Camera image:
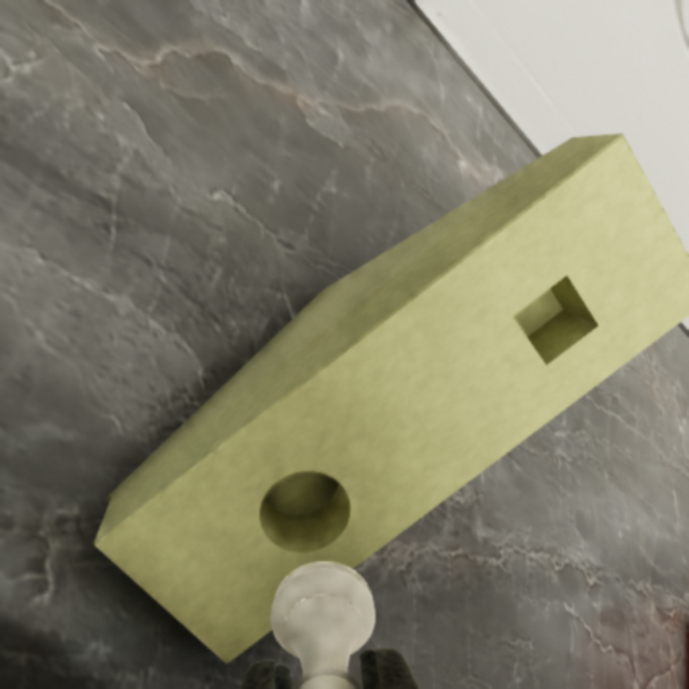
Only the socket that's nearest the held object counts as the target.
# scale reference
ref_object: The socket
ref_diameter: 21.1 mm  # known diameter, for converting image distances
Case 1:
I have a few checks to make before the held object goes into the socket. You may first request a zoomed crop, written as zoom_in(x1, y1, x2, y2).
zoom_in(170, 339, 520, 689)
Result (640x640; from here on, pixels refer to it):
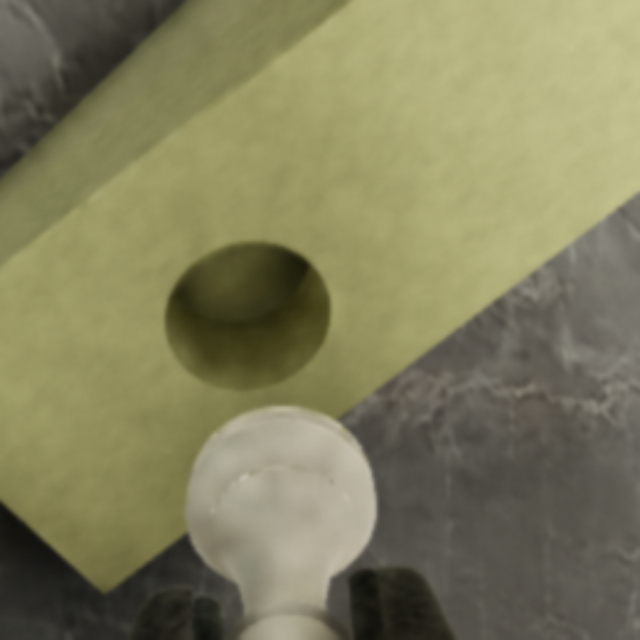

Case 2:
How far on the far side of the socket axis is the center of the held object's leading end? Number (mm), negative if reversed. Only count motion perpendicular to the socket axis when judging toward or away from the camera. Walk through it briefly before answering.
Leading end at [280, 479], socket at [248, 317]
Gap along the axis ≈ 34.0 mm
Pushed straight in, it lands at [248, 303]
Its miss has a component of 14.0 px closer to the camera
Scale that way ≈ 6.99 px/mm
Offset = 14.0 / 6.99 = 2.0 mm
Answer: -2.0

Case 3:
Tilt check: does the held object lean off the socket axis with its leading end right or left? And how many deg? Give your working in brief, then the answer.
Leading end at [280, 479]
10 mm back along its center line: [283, 553]
If it were straight, that would be at [293, 552]
The difference has a component of 10.6 px left
At about 11.16 px/mm, that's 10.6 / 11.16 = 0.9 mm
Its back end leans asin(0.9 / 10) = 5° that way, so its leading end points right
Answer: Right, 5 degrees
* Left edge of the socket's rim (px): [165, 334]
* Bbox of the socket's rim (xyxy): [164, 241, 330, 390]
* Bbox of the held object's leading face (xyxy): [189, 401, 370, 555]
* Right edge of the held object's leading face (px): [369, 465]
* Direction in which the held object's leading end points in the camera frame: [-0.06, -0.28, 0.96]
